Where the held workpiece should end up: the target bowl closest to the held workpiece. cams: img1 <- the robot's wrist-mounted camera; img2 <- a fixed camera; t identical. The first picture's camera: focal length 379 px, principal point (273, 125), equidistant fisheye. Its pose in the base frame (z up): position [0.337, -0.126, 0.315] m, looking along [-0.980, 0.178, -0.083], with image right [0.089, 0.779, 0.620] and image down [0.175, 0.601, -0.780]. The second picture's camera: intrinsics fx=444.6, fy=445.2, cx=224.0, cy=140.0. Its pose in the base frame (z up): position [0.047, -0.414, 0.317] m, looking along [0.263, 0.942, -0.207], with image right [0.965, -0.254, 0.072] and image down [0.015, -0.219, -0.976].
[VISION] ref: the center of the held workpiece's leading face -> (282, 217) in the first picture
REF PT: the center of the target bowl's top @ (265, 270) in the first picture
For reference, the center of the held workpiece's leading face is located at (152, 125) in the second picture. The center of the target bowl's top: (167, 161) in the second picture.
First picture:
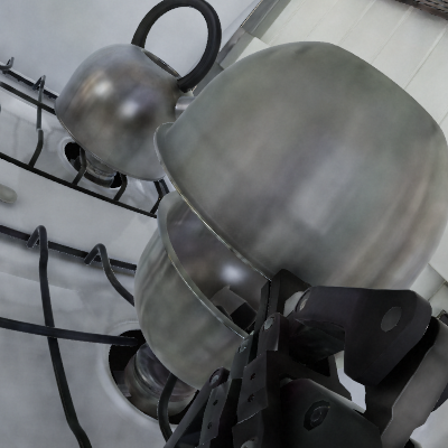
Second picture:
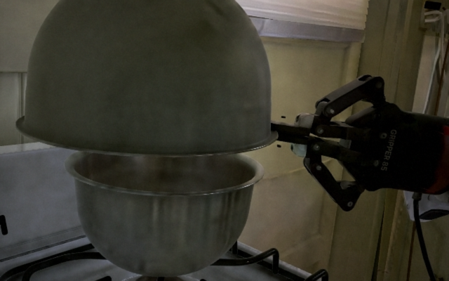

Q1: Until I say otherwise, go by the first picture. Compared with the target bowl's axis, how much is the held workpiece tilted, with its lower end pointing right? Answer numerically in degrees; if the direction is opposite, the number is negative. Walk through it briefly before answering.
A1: Lower end at (282, 217)
50 mm back along its center line: (326, 163)
If it were straight, that would be at (327, 163)
The difference has a component of 0.6 px left
At about 1.42 px/mm, that's 0.6 / 1.42 = 0.4 mm
Its tail end leans asin(0.4 / 50) = 0° that way
So: 0
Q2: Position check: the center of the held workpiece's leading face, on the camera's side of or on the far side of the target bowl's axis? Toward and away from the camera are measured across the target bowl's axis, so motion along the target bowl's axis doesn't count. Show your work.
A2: The first picture: lower end at (282, 217), target bowl at (265, 270)
The second picture: lower end at (152, 125), target bowl at (167, 161)
Let g be the gap along the axis, d the offset away from the first picture's camera, and s the offset to the right in the first picture
s ≈ -16.4 mm
In the first picture it looks 36.8 mm out along the axis: 0.92 g + 0.38 d + 0.01 s = 36.8
In the second picture it looks -13.8 mm across the axis (right is positive): -0.97 d + 0.24 s = -13.8
Solving: g = 36.0 mm, d = 10.2 mm
So: far side
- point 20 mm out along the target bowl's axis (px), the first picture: (283, 250)
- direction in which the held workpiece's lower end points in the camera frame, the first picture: [-0.61, 0.79, 0.08]
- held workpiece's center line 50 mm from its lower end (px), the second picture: (155, 66)
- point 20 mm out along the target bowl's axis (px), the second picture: (168, 140)
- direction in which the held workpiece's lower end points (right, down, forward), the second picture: [-0.07, 0.97, 0.22]
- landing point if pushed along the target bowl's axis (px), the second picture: (151, 165)
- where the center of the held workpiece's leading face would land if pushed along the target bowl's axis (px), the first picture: (252, 252)
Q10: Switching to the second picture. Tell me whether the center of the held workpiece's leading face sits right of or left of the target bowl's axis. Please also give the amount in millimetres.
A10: left, 14.0 mm
